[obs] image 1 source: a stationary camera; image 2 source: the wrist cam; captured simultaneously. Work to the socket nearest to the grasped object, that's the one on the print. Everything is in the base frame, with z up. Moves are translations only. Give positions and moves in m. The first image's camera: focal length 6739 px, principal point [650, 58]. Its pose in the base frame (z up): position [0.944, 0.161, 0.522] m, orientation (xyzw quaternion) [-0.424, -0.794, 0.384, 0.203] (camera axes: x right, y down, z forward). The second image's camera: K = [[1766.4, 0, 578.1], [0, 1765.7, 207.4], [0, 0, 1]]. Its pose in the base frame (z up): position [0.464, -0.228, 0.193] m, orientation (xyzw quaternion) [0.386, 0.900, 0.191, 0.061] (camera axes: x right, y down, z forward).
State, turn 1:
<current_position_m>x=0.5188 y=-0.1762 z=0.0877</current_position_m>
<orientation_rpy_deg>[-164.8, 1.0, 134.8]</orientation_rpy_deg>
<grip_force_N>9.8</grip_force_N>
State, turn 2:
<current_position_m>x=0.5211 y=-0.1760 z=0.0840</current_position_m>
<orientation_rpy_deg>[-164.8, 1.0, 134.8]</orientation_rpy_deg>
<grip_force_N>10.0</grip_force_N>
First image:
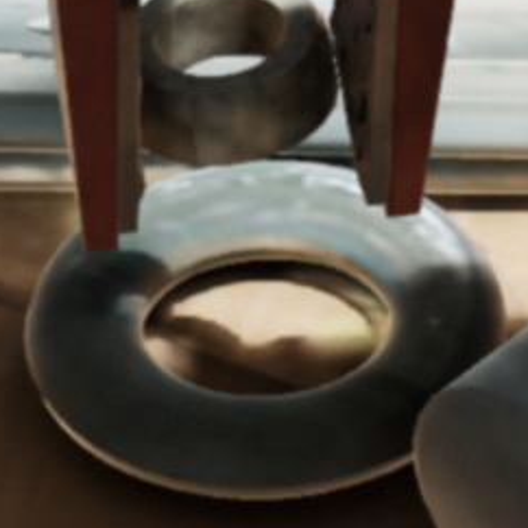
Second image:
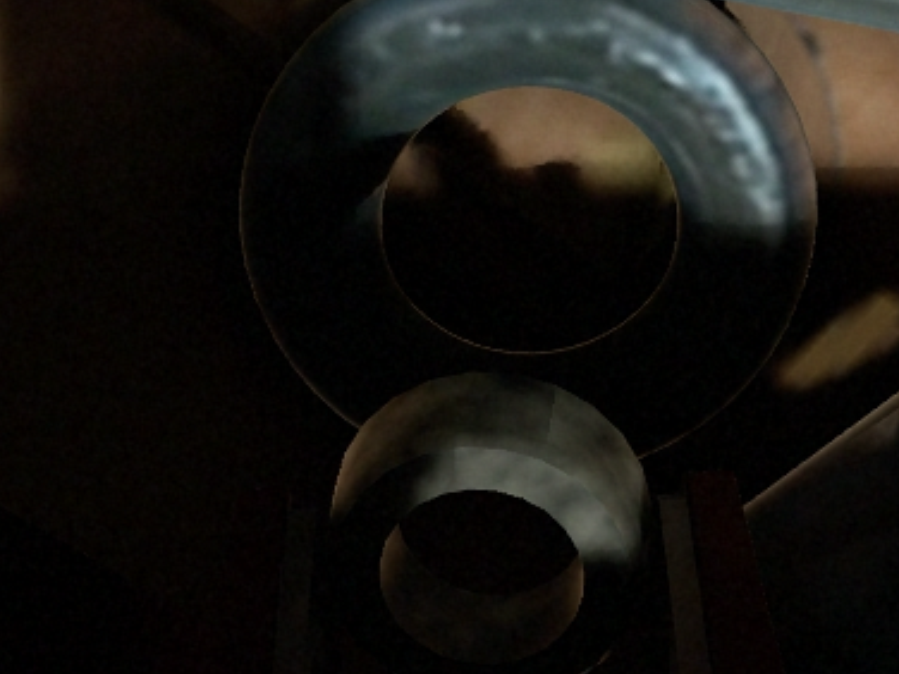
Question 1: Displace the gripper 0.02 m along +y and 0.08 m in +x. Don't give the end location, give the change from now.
x=0.0800 y=0.0200 z=0.0000
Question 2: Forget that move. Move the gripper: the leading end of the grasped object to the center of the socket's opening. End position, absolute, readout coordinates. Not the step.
x=0.5143 y=-0.1781 z=0.0514
